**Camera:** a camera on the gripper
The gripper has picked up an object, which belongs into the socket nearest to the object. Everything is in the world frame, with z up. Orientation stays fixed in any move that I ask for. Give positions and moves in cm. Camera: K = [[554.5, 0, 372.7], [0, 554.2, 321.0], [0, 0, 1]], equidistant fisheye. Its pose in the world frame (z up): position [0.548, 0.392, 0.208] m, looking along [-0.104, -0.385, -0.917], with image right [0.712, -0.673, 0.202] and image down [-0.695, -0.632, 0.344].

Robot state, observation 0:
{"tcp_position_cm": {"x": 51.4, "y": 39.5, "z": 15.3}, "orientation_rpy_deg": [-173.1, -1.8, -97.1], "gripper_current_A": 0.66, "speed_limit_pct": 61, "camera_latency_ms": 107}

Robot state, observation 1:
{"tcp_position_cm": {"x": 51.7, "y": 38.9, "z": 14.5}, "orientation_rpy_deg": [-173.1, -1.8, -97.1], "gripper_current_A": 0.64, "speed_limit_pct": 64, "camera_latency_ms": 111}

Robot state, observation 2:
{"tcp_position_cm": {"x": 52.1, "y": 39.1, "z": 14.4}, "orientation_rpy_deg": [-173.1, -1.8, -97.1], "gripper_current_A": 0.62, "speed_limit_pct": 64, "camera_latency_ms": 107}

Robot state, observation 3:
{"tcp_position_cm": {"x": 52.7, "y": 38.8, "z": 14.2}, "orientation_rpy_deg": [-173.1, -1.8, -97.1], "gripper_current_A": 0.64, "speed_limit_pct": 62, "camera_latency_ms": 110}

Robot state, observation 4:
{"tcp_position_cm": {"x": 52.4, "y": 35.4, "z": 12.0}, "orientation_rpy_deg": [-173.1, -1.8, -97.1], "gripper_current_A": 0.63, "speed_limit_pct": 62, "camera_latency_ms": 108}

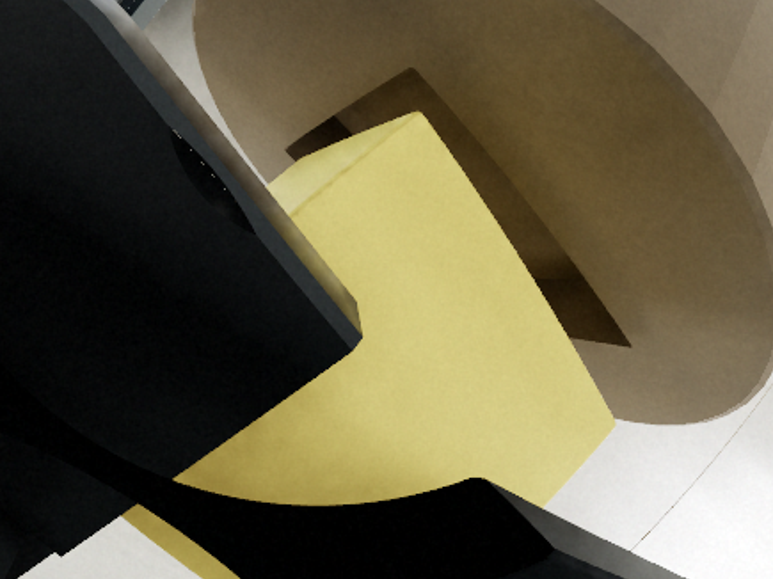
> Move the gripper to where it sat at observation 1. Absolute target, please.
{"x": 51.7, "y": 38.9, "z": 14.5}
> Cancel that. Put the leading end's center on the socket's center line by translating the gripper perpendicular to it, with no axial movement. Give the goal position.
{"x": 52.2, "y": 35.7, "z": 11.5}
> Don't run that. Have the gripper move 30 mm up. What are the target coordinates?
{"x": 52.4, "y": 35.4, "z": 15.0}
